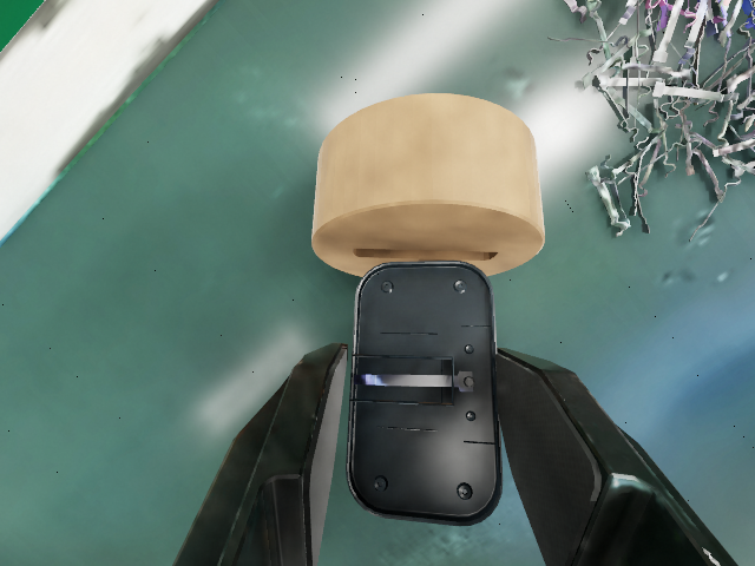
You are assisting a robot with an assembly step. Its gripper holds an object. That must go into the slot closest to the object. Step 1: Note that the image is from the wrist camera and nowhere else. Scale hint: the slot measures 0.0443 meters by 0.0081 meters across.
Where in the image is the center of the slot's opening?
(423,254)

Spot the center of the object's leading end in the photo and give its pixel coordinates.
(422,263)

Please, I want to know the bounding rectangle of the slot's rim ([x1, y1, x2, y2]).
[352, 248, 498, 260]

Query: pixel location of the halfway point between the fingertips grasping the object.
(421,352)

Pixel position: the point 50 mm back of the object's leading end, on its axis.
(422,438)

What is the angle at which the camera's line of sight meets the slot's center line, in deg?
70°

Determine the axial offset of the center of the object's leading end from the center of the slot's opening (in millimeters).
3.3 mm

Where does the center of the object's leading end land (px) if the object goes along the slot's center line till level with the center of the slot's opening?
(422,252)

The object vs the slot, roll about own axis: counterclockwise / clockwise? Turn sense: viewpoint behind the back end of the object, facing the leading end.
Counterclockwise

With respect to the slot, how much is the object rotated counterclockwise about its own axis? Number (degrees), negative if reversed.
10
